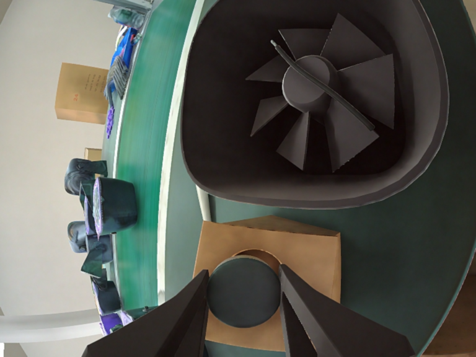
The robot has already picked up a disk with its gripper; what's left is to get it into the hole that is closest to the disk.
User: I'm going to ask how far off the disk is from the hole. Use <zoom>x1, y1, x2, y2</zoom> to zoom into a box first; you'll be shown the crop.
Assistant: <zoom>160, 200, 300, 340</zoom>
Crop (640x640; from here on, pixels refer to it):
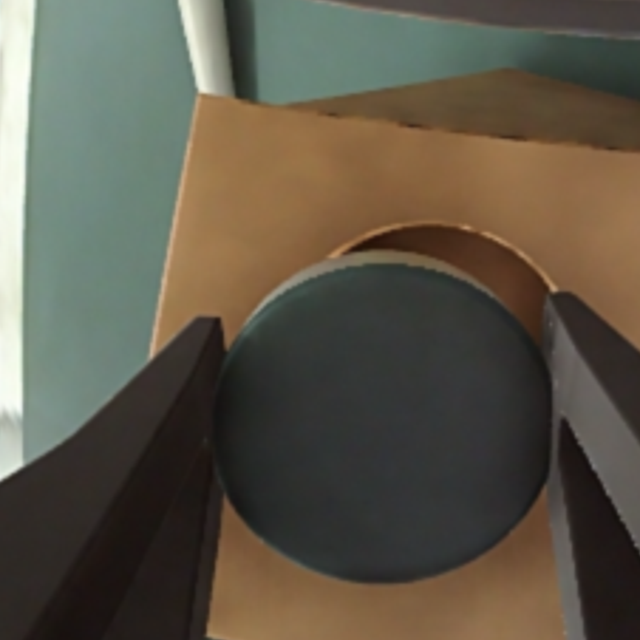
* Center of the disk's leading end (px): (381, 399)
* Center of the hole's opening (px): (425, 371)
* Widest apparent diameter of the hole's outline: 308 px
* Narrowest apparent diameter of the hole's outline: 293 px
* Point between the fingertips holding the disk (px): (382, 347)
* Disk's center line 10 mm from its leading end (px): (382, 421)
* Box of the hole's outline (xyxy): [273, 221, 579, 515]
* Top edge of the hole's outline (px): (424, 221)
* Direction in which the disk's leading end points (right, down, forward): [0.01, 0.25, 0.97]
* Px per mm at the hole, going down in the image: 7.4
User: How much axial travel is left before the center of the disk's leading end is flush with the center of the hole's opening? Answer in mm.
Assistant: Hard to tell when looking along the axis: roughly 5 to 19 mm. A look from the side would settle it.
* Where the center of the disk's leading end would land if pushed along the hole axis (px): (386, 392)
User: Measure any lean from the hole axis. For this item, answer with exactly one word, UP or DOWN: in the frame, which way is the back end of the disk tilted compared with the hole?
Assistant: DOWN
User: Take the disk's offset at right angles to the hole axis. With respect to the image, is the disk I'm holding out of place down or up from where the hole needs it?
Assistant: down
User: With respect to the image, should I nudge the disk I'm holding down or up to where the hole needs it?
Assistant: up
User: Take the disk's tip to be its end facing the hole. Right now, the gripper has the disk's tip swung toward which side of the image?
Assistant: Left
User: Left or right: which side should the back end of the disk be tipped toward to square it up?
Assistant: Left
